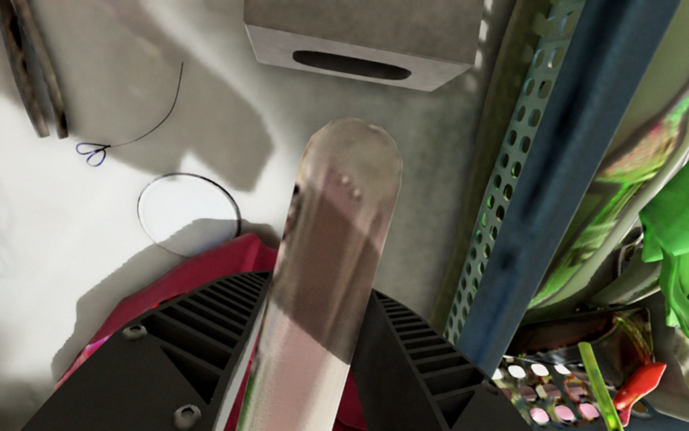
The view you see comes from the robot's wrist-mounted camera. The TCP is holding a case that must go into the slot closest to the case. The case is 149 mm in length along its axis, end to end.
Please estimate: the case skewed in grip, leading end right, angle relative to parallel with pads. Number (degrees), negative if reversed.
0

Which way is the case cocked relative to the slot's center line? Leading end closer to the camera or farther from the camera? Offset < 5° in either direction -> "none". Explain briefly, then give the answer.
Leading end at x=365, y=121
50 mm back along its center line: x=326, y=269
If it were straight, that would be at x=348, y=272
The difference has a component of 0.7 px closer to the camera
At about 0.96 px/mm, that's 0.7 / 0.96 = 0.7 mm
Its back end leans asin(0.7 / 50) = 1° that way, so its leading end points farther from the camera
=> none

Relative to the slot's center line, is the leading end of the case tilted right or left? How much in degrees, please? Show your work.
Leading end at x=365, y=121
50 mm back along its center line: x=326, y=269
If it were straight, that would be at x=348, y=272
The difference has a component of 22.3 px left
At about 2.95 px/mm, that's 22.3 / 2.95 = 7.6 mm
Its back end leans asin(7.6 / 50) = 9° that way, so its leading end points right
=> right, 9°

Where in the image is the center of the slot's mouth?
x=353, y=66

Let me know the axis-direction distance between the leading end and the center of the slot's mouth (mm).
16.0 mm

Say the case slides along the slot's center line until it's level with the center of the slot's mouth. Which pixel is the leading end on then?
x=370, y=68

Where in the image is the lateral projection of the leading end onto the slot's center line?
x=347, y=119
